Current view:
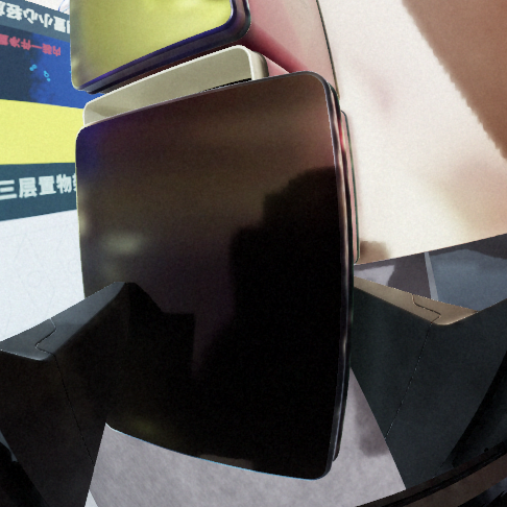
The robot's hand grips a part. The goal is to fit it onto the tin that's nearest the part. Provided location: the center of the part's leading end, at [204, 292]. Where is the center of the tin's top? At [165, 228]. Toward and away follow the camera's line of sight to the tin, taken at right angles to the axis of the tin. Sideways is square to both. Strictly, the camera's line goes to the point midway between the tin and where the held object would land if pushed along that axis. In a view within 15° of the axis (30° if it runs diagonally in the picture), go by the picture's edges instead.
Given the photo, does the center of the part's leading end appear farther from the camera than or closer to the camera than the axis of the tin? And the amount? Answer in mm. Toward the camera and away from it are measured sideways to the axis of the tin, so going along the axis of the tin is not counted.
16.6 mm closer
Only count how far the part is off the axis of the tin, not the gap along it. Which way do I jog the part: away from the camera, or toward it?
away
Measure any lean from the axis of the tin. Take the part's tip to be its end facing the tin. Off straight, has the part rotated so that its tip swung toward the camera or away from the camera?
Away from the camera
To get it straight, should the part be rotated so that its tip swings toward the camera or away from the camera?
Toward the camera
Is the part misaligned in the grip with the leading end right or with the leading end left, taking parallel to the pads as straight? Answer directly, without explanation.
right
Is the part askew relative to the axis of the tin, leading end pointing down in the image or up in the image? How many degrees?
3° down
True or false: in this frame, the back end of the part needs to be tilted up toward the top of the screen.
False
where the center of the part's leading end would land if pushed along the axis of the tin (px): [224, 281]
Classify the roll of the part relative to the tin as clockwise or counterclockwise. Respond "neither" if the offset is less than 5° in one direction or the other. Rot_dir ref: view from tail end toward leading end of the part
neither
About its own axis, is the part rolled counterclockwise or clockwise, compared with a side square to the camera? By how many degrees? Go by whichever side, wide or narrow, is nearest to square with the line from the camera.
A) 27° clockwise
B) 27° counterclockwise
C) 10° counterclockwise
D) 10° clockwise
A
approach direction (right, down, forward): [0.59, -0.12, 0.80]
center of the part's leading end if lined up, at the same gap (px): [142, 234]
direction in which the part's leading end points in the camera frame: [0.49, -0.01, 0.87]
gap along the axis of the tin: 13.1 mm
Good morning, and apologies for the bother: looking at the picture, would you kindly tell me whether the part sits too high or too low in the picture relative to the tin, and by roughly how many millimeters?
Too low, by 26.6 mm
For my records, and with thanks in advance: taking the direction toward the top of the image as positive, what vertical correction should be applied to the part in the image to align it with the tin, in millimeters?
+26.6 mm
